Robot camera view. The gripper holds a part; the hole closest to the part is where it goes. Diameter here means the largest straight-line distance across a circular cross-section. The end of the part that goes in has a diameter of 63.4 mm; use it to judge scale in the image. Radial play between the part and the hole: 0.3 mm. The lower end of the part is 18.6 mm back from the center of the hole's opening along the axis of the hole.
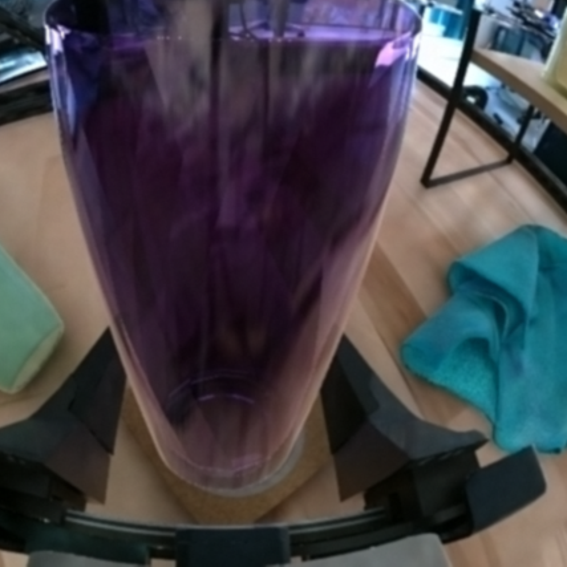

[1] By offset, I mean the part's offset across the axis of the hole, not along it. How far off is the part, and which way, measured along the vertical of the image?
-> 4.6 mm toward the bottom
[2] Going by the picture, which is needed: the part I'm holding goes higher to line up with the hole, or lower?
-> higher
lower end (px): (224, 432)
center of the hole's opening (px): (234, 428)
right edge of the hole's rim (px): (296, 426)
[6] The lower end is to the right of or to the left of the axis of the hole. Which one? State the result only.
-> left
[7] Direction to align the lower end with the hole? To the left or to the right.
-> right
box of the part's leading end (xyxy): [156, 383, 291, 492]
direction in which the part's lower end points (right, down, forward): [-0.02, 0.92, 0.40]
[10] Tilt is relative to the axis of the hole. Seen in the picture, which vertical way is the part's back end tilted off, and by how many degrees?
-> Up, 24.9°
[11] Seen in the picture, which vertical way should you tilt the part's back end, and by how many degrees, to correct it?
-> Down, 24.9°
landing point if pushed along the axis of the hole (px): (223, 437)
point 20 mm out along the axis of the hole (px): (236, 422)
